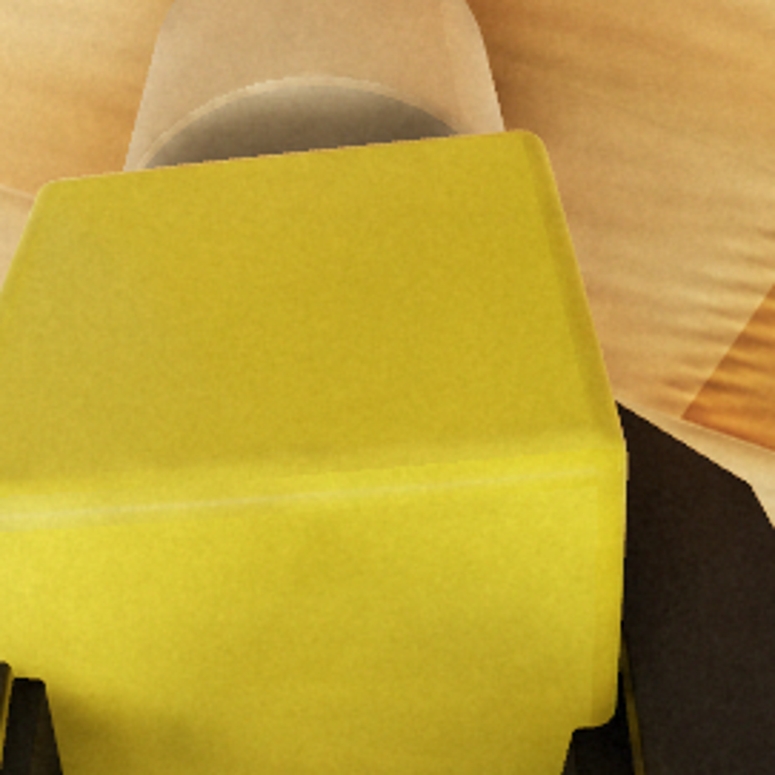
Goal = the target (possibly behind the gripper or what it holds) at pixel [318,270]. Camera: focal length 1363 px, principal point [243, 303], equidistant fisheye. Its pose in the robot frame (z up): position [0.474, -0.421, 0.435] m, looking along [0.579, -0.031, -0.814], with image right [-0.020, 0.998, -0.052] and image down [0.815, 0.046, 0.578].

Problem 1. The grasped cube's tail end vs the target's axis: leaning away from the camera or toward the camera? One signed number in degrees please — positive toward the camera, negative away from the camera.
1
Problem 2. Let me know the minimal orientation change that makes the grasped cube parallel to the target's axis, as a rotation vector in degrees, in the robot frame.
[0, 1, 0]
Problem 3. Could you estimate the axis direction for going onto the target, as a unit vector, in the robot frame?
[0.00, 0.00, -1.00]
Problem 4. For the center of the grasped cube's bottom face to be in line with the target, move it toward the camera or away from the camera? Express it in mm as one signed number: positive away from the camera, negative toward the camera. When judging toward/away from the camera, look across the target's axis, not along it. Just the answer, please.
0
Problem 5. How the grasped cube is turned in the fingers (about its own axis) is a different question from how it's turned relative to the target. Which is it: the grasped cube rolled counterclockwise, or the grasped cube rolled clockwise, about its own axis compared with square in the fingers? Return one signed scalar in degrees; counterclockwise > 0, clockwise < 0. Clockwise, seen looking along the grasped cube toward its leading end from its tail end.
8
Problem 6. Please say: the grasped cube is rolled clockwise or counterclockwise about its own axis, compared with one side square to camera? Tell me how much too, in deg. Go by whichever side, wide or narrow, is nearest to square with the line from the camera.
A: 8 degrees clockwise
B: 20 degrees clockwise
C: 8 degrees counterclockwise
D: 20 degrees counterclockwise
C
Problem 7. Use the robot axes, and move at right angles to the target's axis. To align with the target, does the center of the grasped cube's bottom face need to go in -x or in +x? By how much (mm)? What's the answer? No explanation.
0 mm
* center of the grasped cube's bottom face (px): [317, 356]
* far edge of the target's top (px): [316, 432]
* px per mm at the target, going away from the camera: 12.2
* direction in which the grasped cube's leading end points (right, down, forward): [0.06, -0.56, 0.83]
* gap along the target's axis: 10 mm
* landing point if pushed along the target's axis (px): [318, 270]
